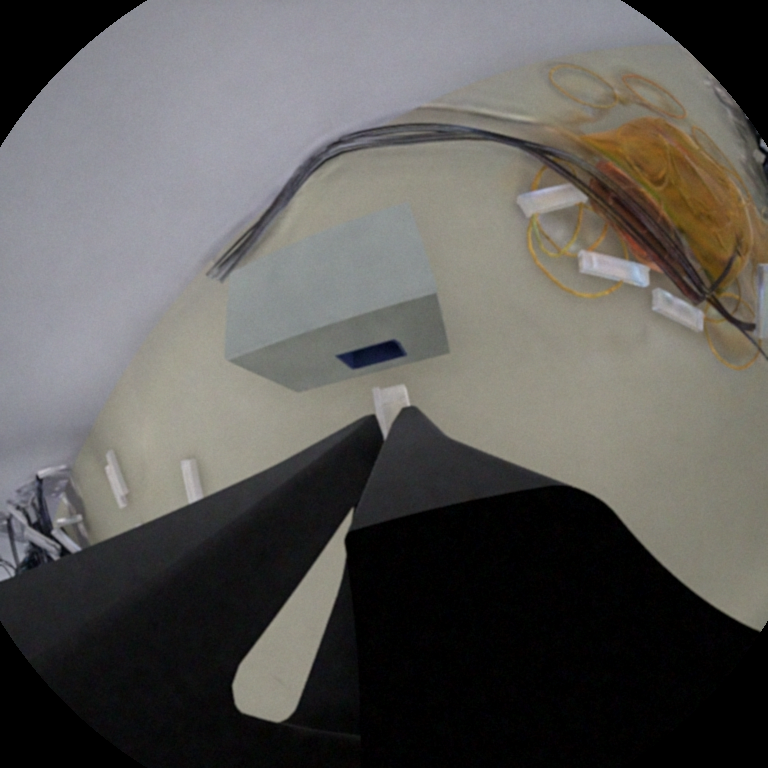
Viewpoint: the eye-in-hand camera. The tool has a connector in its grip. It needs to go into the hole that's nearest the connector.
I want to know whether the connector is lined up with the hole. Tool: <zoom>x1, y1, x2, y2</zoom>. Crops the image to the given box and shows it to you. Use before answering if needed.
<zoom>290, 290, 450, 450</zoom>
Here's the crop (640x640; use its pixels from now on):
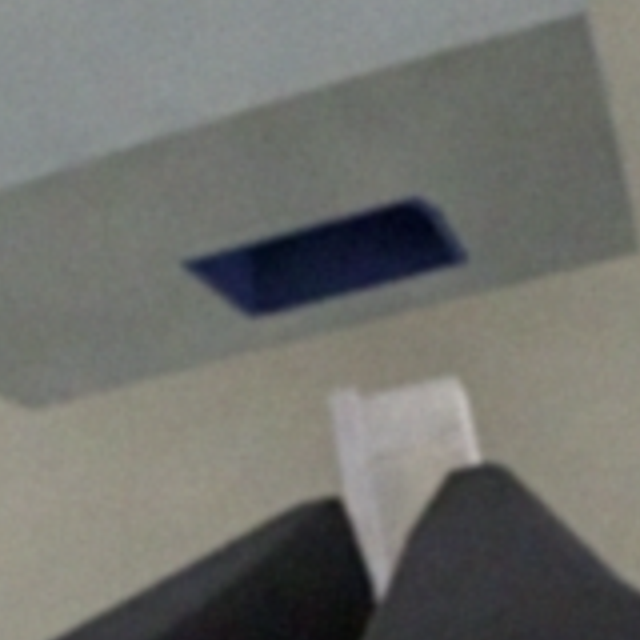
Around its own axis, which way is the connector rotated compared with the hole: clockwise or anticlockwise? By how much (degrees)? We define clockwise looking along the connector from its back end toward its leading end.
clockwise, 3°
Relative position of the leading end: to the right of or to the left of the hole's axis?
right
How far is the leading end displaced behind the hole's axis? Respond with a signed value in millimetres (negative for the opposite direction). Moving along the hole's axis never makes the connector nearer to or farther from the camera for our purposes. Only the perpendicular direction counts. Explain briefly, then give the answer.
Leading end at [397, 388], hole at [331, 262]
Gap along the axis ≈ 4.8 mm
Pushed straight in, it lands at [383, 315]
Its miss has a component of 61.6 px away from the viewer
Scale that way ≈ 6.2 px/mm
Offset = 61.6 / 6.2 = 9.9 mm
=> 9.9
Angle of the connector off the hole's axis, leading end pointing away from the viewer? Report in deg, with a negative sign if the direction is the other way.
1
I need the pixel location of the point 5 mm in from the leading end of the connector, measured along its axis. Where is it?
[412, 466]
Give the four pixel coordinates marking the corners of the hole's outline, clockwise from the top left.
[191, 262], [420, 198], [460, 262], [257, 316]
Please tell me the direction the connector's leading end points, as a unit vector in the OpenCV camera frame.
[-0.17, -0.93, 0.32]
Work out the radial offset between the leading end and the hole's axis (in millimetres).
10.2 mm
